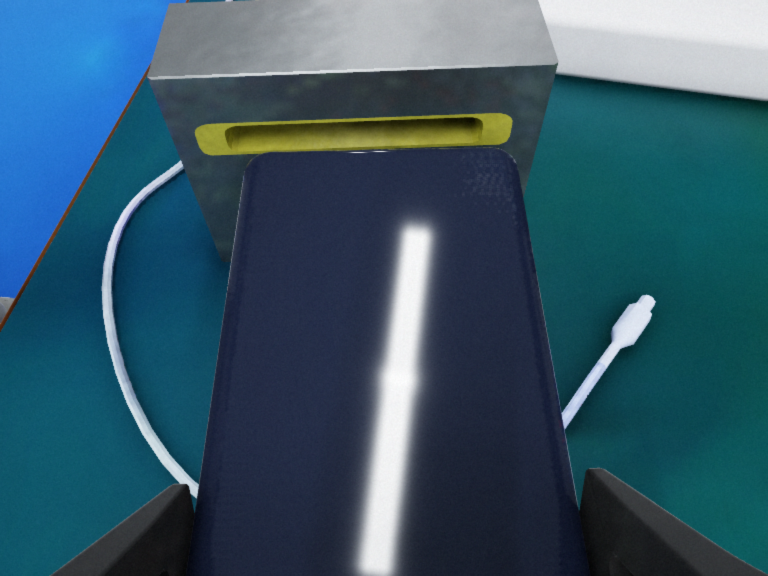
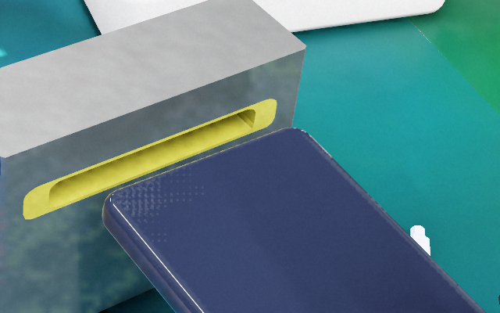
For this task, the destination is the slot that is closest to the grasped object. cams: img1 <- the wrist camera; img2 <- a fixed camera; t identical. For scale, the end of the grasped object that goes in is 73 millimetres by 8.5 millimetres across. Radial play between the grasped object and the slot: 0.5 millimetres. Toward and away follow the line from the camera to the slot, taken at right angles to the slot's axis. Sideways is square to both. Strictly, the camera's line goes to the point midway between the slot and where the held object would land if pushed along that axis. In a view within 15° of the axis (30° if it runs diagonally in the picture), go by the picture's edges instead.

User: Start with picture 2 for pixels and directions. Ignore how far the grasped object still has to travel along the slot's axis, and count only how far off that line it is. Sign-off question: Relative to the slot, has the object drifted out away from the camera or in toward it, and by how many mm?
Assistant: Out away from the camera, 2.7 mm
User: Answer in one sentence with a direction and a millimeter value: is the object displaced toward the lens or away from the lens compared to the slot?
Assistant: It is displaced 2.7 mm away from the lens.
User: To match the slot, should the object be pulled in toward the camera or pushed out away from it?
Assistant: Pulled in
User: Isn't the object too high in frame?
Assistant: Yes
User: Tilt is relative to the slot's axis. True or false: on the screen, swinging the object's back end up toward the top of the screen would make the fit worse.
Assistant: False
